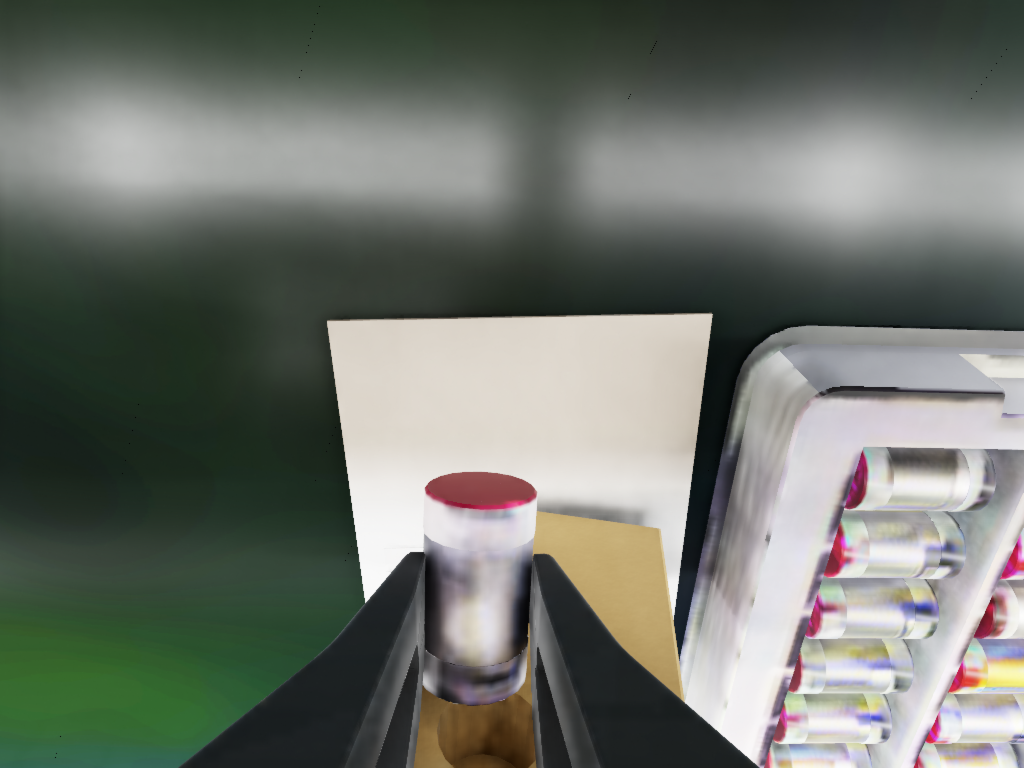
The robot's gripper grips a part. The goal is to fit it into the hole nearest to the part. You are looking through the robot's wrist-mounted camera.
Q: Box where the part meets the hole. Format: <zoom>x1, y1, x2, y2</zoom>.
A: <zoom>250, 278, 740, 768</zoom>
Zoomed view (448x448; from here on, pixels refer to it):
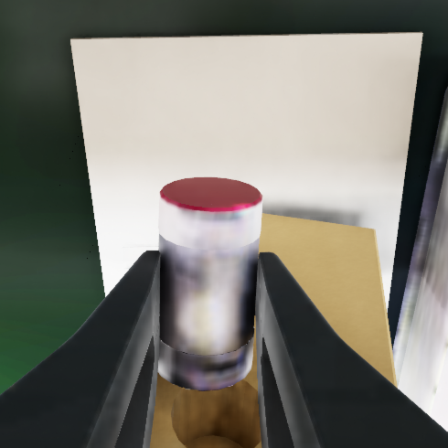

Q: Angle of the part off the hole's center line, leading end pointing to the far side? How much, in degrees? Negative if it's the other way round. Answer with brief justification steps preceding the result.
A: If it were straight, the part would be seen about 41° from end-on
It's seen about 57° from end-on
Its rear end leans 57 - 41 = 16° to the far side, so its leading end points to the near side
Answer: -16

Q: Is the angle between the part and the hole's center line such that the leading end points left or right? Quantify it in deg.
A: Right, 2 degrees

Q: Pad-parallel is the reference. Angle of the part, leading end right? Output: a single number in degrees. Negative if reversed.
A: -2

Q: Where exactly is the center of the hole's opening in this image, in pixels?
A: (219, 413)

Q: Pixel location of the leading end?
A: (203, 361)

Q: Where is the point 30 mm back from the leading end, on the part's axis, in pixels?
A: (210, 211)

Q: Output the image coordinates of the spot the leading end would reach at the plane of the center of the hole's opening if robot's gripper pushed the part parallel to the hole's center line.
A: (199, 412)

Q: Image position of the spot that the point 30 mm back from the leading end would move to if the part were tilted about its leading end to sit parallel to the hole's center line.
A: (213, 235)
